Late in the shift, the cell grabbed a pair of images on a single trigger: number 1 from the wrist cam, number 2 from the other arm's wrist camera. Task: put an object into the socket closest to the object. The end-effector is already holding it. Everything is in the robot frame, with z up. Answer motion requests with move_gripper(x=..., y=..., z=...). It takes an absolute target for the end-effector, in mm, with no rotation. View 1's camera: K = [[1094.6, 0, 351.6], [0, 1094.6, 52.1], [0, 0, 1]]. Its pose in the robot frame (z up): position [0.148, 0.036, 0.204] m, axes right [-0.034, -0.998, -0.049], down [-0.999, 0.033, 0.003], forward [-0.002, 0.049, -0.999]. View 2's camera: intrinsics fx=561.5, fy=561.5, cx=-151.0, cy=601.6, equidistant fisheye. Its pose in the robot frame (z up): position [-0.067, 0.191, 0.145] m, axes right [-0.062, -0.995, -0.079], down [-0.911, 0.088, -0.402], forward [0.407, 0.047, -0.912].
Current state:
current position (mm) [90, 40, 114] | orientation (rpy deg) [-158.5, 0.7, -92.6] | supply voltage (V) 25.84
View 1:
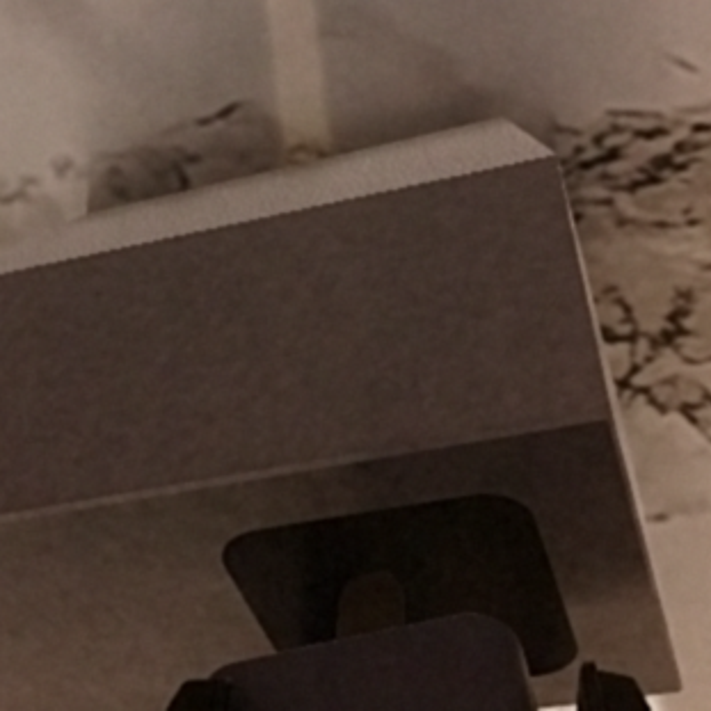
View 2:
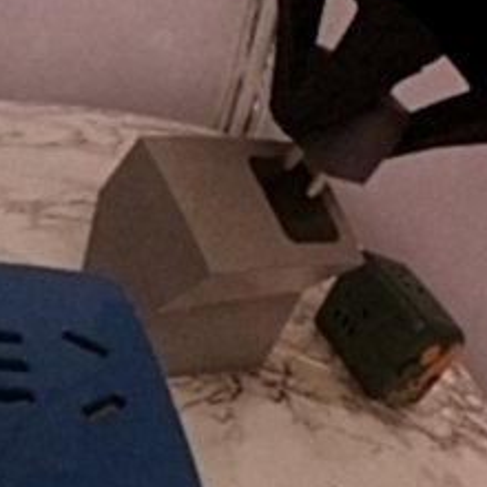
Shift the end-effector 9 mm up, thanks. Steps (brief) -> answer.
Now at [90, 40, 114]
Move by [0, 0, 9]
x: 90 + 0 = 90
y: 40 + 0 = 40
z: 114 + 9 = 123
So: move_gripper(x=90, y=40, z=123)
